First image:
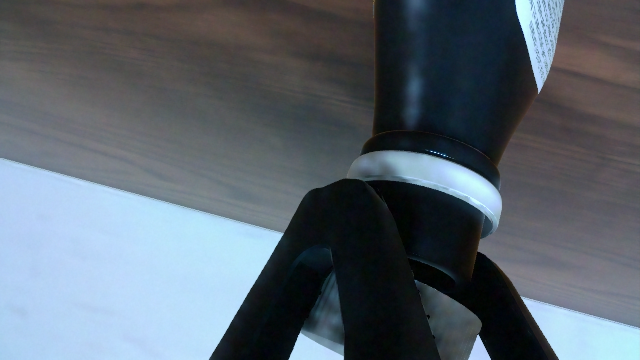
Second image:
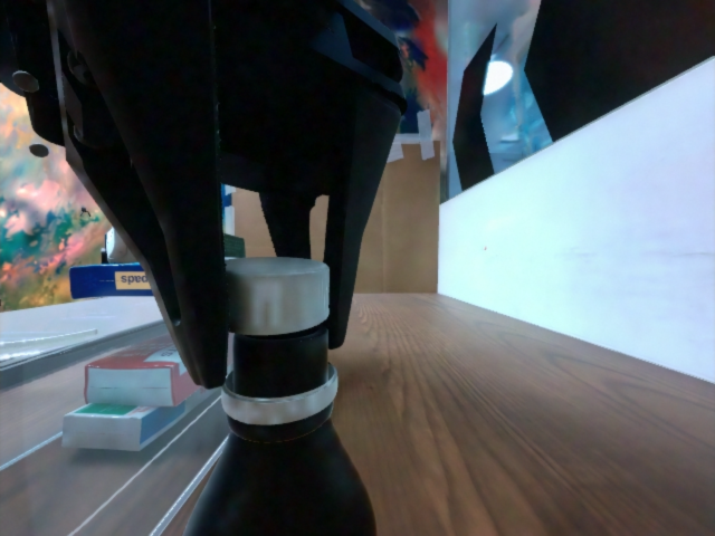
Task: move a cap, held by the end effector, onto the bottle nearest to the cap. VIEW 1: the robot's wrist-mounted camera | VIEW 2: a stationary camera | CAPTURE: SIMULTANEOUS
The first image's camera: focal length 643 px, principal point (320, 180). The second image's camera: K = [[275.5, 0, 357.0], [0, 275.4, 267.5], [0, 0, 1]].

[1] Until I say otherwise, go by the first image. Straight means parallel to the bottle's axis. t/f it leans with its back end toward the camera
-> false
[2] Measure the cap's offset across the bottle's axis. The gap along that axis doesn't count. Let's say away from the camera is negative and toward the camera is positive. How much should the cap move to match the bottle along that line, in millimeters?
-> -2.7 mm
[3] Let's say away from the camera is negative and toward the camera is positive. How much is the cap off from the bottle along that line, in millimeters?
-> +2.7 mm
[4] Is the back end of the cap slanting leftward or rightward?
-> It slants leftward.
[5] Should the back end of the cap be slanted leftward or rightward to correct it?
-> It should be slanted rightward.
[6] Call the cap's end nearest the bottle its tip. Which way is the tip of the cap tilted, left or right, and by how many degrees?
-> Right, 8 degrees
